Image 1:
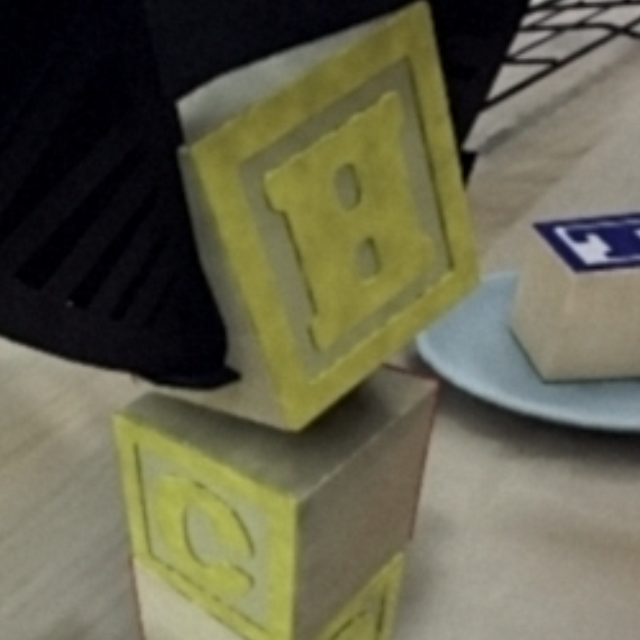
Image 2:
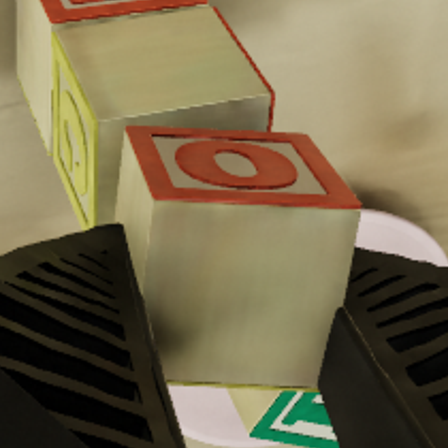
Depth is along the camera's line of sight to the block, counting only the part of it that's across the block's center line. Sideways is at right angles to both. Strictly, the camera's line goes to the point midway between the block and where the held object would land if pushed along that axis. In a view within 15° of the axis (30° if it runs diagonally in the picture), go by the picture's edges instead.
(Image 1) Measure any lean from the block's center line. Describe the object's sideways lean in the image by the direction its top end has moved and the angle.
Left, 18°
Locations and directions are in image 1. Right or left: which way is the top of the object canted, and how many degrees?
Left, 18 degrees
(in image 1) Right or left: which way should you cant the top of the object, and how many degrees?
Right, 18 degrees
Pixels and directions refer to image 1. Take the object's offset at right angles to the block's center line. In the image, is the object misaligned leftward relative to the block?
No
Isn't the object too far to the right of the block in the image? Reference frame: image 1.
Yes
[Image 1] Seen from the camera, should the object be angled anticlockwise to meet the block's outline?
Yes
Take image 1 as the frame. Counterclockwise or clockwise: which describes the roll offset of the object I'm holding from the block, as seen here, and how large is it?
Clockwise, 8°.
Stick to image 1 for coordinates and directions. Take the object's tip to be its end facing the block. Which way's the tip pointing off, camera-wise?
Toward the camera.
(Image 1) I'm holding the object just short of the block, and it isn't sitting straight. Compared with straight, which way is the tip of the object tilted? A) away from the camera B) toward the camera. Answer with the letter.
B
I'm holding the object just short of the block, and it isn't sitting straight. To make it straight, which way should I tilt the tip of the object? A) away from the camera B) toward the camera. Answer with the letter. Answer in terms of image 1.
A
